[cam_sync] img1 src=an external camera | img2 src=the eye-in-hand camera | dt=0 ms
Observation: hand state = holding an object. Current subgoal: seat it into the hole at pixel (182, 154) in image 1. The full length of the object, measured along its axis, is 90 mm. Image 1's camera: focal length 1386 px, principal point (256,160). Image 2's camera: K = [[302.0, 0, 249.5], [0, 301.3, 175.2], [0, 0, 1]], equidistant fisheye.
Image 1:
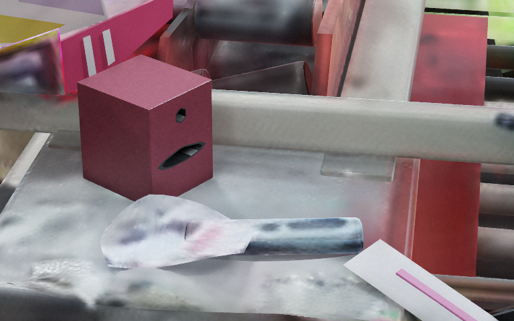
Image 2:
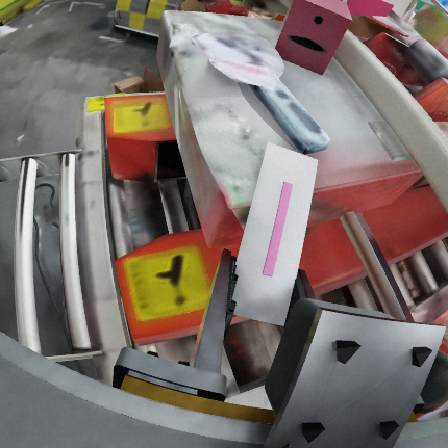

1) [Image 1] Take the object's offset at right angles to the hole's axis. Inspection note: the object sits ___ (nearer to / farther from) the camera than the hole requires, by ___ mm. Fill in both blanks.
Farther from, 10.2 mm
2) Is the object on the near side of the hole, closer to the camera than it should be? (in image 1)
No
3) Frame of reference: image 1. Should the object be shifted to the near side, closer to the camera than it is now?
Yes
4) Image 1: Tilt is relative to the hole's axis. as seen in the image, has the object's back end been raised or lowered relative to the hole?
it's been lowered.
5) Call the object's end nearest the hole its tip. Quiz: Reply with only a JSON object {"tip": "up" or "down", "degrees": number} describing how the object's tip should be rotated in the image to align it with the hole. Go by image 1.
{"tip": "down", "degrees": 12}
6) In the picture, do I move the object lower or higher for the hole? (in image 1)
Move it higher in the picture.
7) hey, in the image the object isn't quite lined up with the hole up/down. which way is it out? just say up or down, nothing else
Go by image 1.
down
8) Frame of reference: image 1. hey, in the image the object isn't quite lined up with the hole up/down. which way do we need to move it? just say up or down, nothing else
up
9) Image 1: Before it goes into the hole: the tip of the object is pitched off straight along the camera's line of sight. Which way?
Toward the lens
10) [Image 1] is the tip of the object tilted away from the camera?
no
